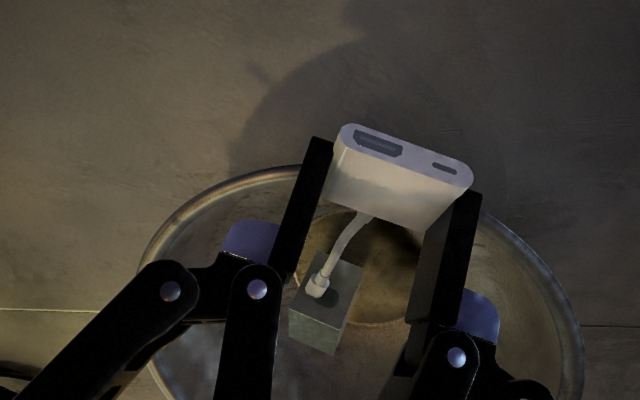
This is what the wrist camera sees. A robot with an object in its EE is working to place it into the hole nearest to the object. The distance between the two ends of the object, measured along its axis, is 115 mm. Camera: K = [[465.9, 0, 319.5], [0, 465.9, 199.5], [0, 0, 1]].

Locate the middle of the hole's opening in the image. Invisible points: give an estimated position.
[325, 296]

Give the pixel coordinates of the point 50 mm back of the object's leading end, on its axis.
[339, 253]

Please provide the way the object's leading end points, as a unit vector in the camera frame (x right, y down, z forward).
[-0.23, 0.49, 0.84]

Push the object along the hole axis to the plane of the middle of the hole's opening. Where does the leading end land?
[310, 296]

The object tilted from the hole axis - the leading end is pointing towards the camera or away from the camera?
Away

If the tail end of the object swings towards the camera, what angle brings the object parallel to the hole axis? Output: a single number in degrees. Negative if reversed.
-3

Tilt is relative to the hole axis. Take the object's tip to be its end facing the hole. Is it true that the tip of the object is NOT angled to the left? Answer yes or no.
no

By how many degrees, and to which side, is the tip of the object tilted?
11° to the left

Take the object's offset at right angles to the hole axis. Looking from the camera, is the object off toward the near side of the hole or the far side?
Near side

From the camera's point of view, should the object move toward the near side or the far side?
Toward the far side.

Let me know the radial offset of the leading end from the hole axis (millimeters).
7.0 mm
